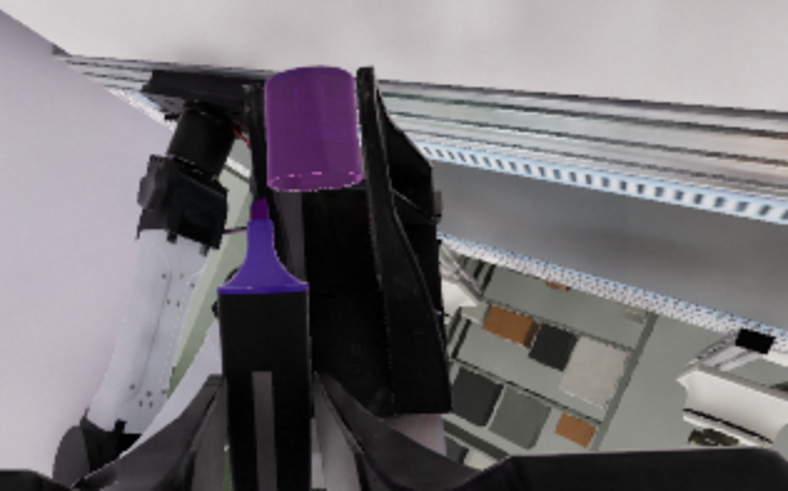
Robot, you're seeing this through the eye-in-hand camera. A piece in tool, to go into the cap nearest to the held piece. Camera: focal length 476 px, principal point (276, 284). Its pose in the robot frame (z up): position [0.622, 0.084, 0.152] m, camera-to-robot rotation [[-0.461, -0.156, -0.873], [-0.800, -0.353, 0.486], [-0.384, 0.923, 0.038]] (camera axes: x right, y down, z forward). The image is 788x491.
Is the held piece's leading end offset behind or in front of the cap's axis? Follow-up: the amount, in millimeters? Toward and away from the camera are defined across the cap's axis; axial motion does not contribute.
Can't tell exactly from this view: somewhere between 3.0 mm behind and 13.0 mm behind. I'd look again from closer, or from another side.
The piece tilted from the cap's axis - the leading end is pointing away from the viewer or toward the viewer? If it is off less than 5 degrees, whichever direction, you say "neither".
Toward
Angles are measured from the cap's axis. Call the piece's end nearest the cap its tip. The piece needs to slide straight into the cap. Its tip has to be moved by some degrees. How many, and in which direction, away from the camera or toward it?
10 degrees, away from the camera.
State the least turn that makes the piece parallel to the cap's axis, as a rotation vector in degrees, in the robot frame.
[5, 8, 4]
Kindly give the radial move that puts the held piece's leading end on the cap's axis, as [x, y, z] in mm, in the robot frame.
[-2.3, -15.4, -7.7]
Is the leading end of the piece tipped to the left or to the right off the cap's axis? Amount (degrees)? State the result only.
Right, 1 degree
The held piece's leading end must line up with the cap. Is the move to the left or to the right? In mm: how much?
Right, 16.6 mm
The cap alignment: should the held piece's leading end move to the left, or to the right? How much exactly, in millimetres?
Right, 16.6 mm
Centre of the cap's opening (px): (314, 182)
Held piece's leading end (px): (258, 198)
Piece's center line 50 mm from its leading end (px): (266, 362)
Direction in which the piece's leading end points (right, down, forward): [-0.04, -1.00, -0.08]
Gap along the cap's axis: 2.3 mm
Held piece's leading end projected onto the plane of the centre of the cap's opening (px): (258, 190)
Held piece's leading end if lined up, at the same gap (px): (315, 189)
